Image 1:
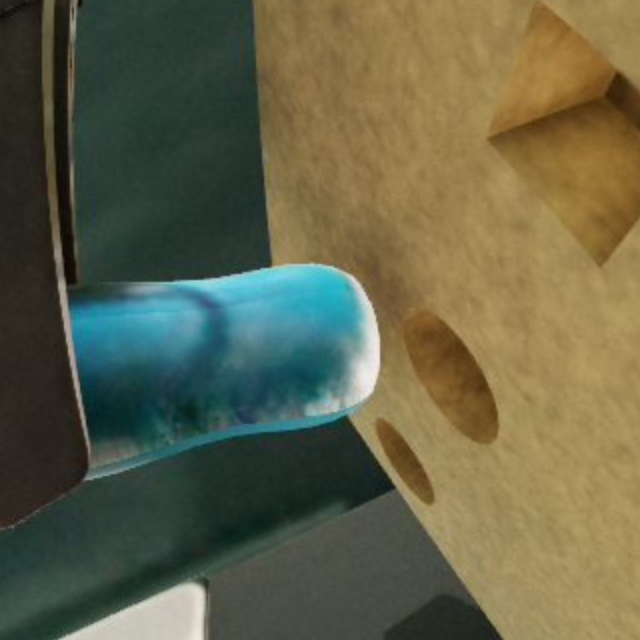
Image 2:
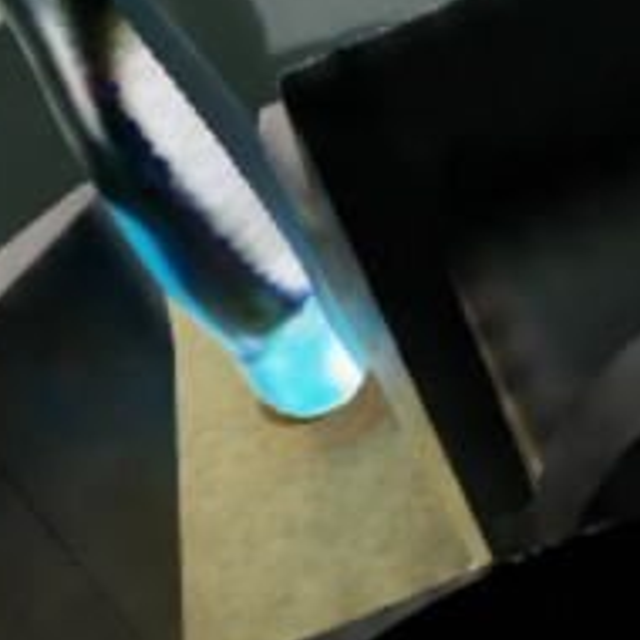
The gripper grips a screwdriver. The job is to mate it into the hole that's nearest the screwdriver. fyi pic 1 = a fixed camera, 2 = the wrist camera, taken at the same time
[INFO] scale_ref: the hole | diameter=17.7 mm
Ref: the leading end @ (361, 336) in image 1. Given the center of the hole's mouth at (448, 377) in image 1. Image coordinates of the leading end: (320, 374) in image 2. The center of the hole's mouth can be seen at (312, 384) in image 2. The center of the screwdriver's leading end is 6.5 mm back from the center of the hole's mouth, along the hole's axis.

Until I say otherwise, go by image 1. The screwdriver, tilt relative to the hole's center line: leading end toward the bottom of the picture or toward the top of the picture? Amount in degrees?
Down, 20°

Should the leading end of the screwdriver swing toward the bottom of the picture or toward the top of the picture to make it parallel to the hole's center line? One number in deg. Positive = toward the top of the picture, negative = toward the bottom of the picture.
20

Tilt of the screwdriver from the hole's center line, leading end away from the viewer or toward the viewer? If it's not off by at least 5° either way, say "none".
Away

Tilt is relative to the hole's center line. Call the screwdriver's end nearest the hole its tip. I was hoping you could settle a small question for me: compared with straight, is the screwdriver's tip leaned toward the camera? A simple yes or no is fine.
No
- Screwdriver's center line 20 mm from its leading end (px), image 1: (178, 364)
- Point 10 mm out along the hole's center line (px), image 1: (374, 422)
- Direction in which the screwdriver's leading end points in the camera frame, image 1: [0.88, -0.18, 0.44]
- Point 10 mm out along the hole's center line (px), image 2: (285, 332)
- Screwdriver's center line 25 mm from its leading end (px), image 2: (251, 269)
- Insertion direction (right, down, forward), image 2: [0.35, 0.79, 0.50]
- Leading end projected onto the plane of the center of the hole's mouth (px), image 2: (337, 408)
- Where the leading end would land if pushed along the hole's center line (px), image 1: (409, 310)
